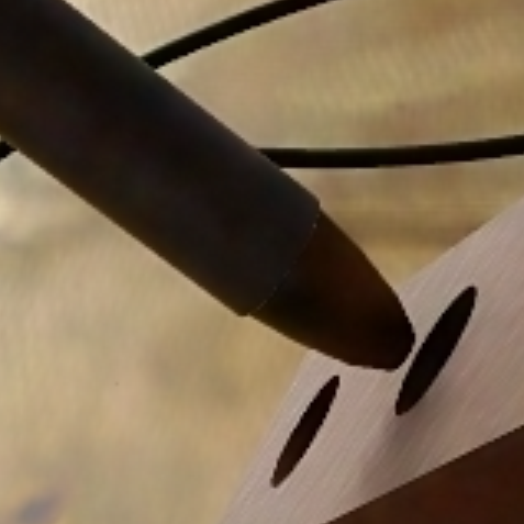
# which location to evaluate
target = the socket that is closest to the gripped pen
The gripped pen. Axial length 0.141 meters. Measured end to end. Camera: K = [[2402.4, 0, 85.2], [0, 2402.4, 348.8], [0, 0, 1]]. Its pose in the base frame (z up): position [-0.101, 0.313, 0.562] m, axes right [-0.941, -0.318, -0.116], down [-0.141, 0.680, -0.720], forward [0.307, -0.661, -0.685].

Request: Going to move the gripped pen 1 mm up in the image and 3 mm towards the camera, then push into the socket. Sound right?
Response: No. Swing the gripped pen's tail end 6° down in the image and 13° away from the camera, pivoting on its leading end. Then make that move, and push it straight in.

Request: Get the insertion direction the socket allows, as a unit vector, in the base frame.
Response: [-0.85, 0.01, -0.52]

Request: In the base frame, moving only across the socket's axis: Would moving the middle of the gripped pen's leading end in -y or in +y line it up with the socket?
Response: +y

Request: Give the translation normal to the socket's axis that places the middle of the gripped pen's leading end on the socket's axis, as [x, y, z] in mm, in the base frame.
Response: [-1.7, 1.3, 2.8]
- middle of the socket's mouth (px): (435, 350)
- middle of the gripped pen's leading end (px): (404, 355)
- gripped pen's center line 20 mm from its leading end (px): (195, 194)
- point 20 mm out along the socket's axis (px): (194, 205)
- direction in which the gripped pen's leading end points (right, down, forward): [0.77, 0.56, 0.31]
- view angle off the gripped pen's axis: 66°
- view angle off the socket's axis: 78°
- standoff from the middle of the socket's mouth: 1 mm
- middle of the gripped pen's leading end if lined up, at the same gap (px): (422, 342)
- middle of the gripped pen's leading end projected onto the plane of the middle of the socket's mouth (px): (417, 362)
